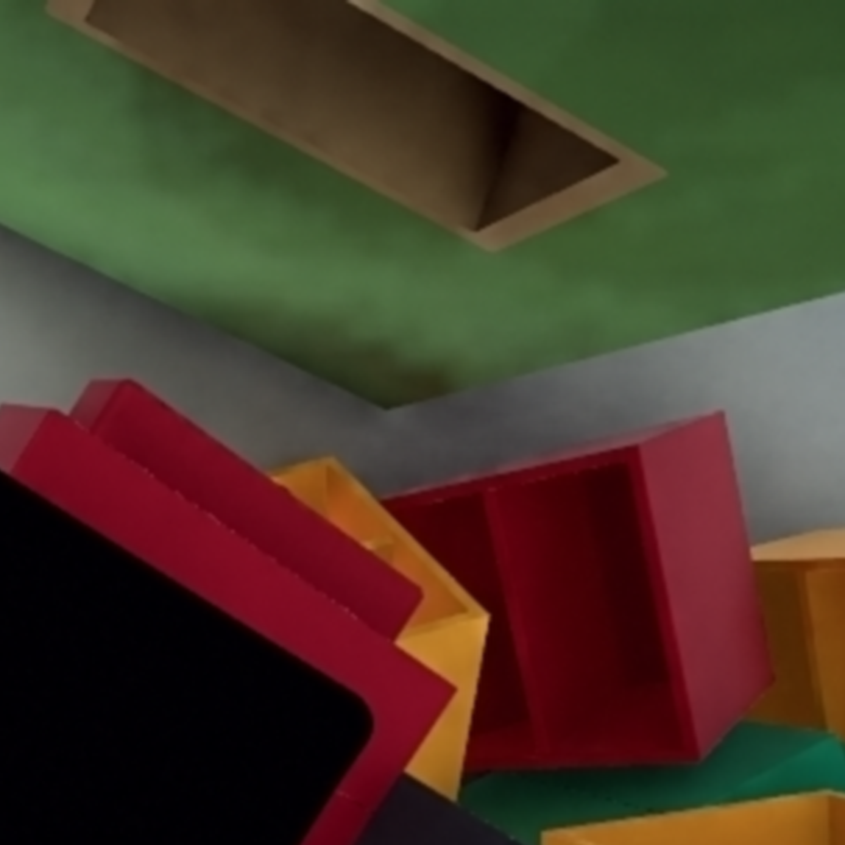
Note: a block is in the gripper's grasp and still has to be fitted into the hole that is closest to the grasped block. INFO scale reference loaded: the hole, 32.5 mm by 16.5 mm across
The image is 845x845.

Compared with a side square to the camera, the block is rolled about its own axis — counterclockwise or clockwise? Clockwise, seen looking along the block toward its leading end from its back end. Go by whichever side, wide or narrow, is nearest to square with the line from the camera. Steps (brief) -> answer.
Across its leading end, its midline runs from (108, 373) to (400, 582)
Square to the camera, that would run from (101, 381) to (425, 587)
So it's rolled about 22° clockwise
So: Clockwise
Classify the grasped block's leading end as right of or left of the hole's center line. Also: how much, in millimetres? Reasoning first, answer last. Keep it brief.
Leading end at (262, 483), hole at (340, 88)
Gap along the axis ≈ 25.8 mm
Pushed straight in, it lands at (403, 114)
Its miss has a component of 68.6 px right
Scale that way ≈ 15.43 px/mm
Offset = 68.6 / 15.43 = 4.4 mm
So: 4.4 mm right
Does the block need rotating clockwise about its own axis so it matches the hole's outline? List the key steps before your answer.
Across its leading end, its midline runs from (108, 373) to (400, 582)
Matched to the hole, that would run from (105, 373) to (406, 584)
So it's rolled about 4° clockwise
So: No
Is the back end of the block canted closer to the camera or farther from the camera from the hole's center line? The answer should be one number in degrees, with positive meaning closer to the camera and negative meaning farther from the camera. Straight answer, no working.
-4
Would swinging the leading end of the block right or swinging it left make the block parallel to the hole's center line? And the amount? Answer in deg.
12° left
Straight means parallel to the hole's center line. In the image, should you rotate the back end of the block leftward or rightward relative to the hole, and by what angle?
Rightward, 12°
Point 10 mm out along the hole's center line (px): (285, 231)
